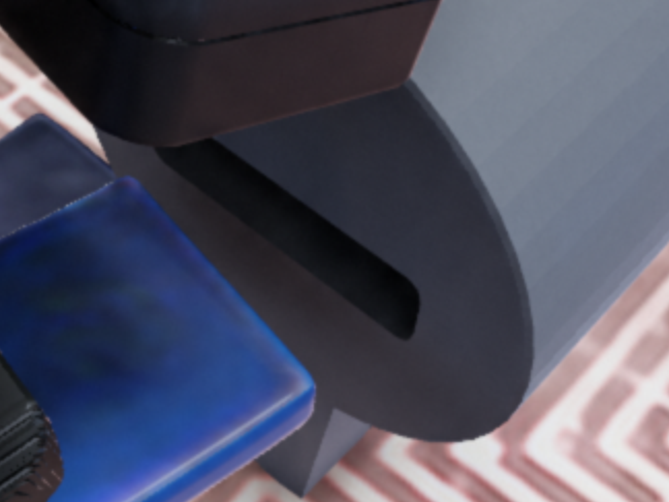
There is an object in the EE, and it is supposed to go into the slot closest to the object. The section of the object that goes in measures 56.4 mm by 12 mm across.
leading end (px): x=222, y=286
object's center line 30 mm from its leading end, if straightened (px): x=90, y=400
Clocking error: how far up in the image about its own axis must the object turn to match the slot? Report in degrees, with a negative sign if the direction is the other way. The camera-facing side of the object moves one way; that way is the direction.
-0.3
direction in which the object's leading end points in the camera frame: [0.80, -0.49, 0.35]
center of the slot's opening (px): x=274, y=215
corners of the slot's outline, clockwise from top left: x=144, y=88, x=423, y=289, x=410, y=347, x=152, y=154
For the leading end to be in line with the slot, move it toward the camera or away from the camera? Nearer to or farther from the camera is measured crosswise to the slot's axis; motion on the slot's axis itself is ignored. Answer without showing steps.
toward
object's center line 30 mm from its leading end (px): x=70, y=375
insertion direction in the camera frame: [0.68, -0.62, 0.40]
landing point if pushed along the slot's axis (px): x=273, y=242
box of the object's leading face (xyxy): [132, 167, 323, 414]
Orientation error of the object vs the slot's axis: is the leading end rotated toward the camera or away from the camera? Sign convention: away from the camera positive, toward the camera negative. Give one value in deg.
-3.2
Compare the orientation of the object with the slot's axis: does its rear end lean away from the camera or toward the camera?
away
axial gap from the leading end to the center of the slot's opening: 13 mm
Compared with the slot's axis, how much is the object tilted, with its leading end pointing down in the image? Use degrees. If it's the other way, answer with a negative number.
9.8
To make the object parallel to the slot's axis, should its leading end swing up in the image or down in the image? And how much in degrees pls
up, 9.8 deg
